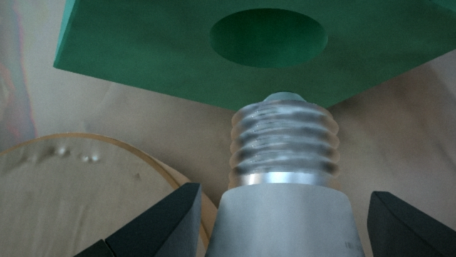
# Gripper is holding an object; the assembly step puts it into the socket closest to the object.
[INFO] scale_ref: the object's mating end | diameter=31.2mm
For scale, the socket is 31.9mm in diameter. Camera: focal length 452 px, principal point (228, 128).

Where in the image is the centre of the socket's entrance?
(267, 41)
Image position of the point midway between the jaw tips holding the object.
(284, 212)
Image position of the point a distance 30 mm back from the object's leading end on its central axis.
(284, 210)
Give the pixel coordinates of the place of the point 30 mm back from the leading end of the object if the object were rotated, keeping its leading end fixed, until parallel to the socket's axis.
(281, 212)
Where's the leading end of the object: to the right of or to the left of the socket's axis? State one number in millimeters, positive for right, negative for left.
4.8
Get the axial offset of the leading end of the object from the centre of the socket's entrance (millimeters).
15.4 mm
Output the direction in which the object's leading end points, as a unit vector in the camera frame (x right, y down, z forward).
[0.05, -0.92, 0.38]
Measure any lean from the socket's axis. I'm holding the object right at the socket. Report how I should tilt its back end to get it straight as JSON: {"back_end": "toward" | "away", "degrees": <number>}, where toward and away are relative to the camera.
{"back_end": "away", "degrees": 4}
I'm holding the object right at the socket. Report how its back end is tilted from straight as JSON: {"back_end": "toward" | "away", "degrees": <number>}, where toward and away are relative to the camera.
{"back_end": "toward", "degrees": 4}
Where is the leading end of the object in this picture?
(284, 95)
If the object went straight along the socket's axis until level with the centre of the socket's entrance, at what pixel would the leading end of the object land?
(285, 42)
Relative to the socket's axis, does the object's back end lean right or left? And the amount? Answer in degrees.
Right, 1°
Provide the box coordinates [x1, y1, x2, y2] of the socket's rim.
[208, 8, 327, 68]
